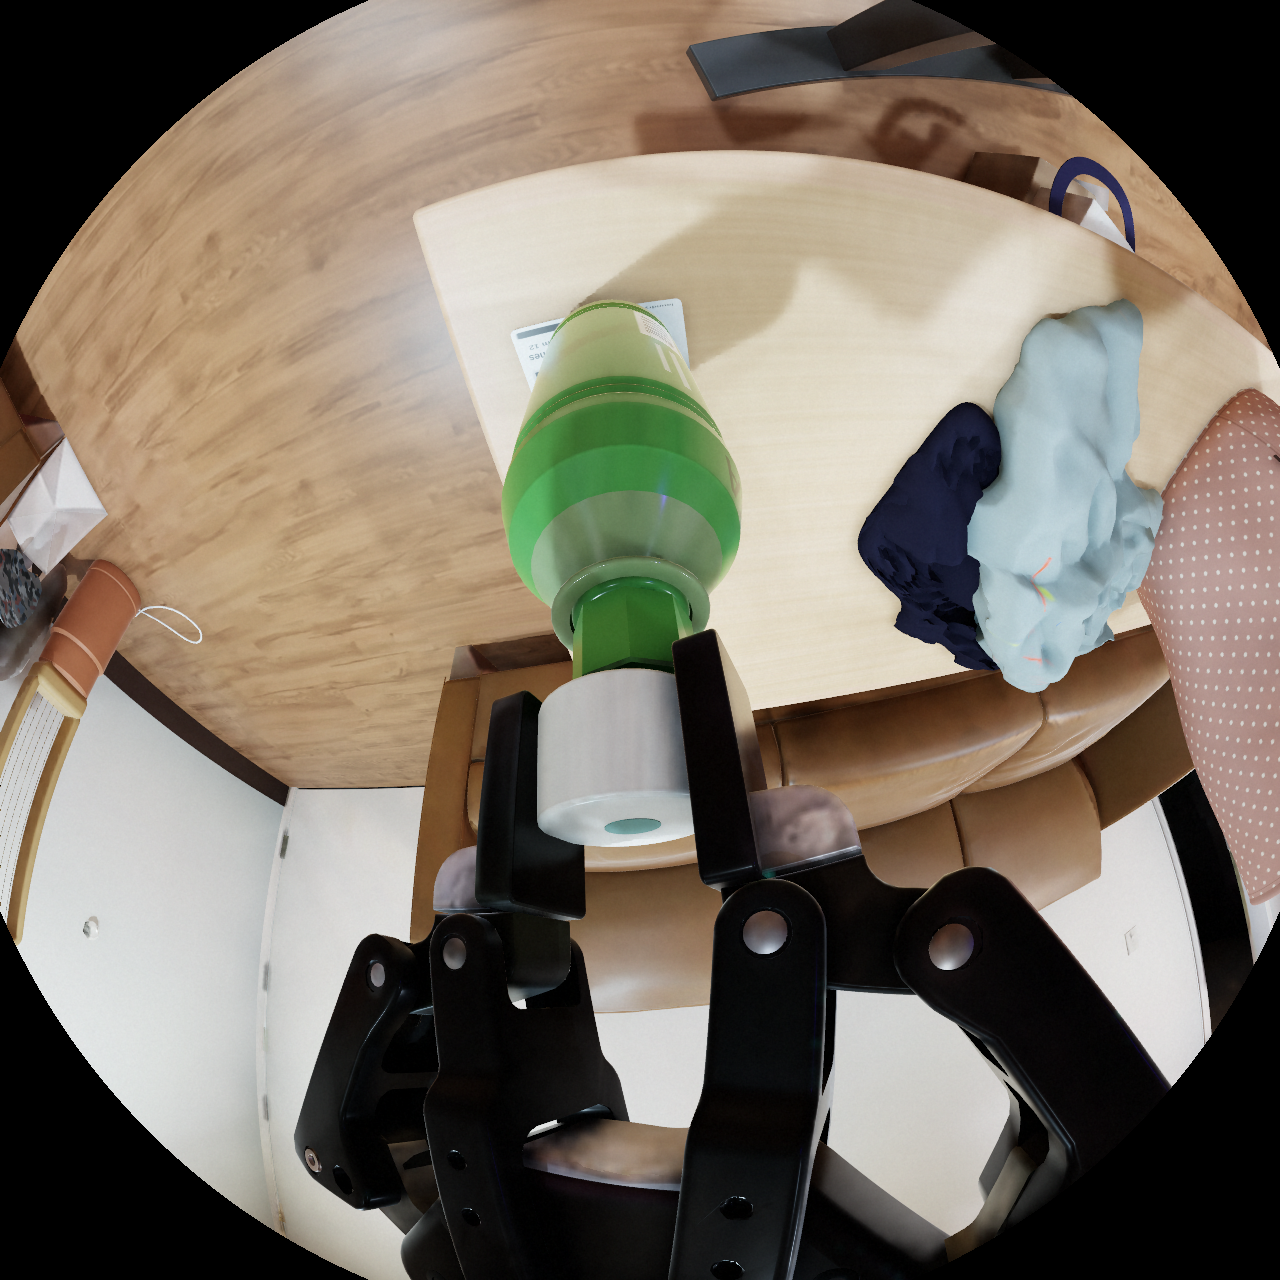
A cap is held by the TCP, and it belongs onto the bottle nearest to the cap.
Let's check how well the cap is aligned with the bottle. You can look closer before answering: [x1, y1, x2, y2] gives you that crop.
[490, 580, 820, 910]
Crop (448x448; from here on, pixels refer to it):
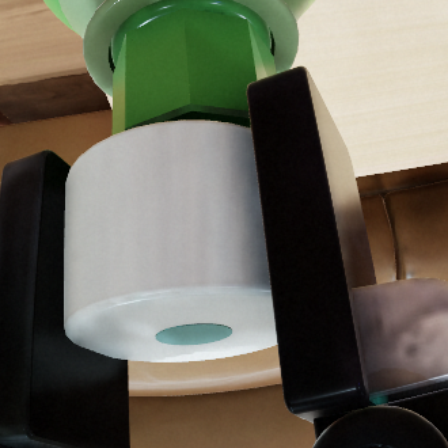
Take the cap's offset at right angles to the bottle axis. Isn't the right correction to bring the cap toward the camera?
No
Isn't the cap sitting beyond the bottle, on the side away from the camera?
No
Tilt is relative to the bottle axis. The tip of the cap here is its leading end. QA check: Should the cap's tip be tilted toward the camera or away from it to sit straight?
The tip should be tilted 2° away from the camera.
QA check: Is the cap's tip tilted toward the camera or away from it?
The tip is tilted 2° toward the camera.
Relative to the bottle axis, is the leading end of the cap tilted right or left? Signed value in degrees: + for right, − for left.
-1
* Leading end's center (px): (181, 181)
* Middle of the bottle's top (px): (200, 157)
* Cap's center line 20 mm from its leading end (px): (193, 329)
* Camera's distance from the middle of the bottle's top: 9.0 cm
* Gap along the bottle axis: 5.0 mm
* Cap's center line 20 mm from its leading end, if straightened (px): (190, 328)
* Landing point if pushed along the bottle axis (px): (179, 150)
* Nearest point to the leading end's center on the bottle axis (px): (202, 188)
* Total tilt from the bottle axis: 2°
